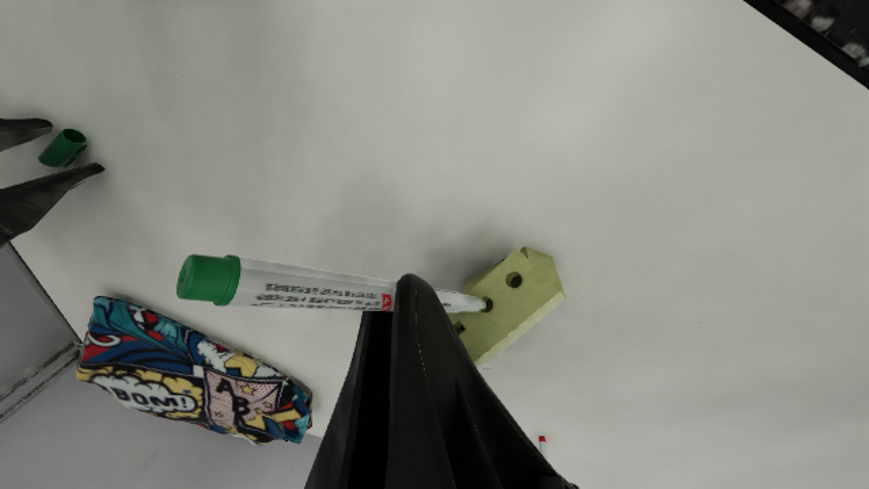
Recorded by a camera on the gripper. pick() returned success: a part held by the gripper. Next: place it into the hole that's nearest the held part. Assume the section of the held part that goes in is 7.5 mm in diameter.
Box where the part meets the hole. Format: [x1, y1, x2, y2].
[380, 240, 520, 380]
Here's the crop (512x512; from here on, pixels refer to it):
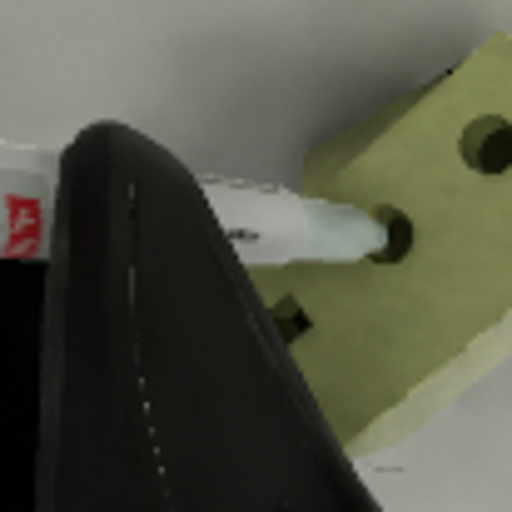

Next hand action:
Tilt the part's back end 4° up in the image and 6° towards the camera, pivoting on its leading end. Then guide it straight in.
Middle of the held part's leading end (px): [386, 236]
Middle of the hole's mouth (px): [385, 235]
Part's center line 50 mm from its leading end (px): [200, 218]
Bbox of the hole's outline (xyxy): [357, 205, 413, 265]
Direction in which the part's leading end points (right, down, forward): [0.59, 0.22, 0.78]
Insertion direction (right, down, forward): [0.48, 0.27, 0.83]
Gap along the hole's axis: 1 mm
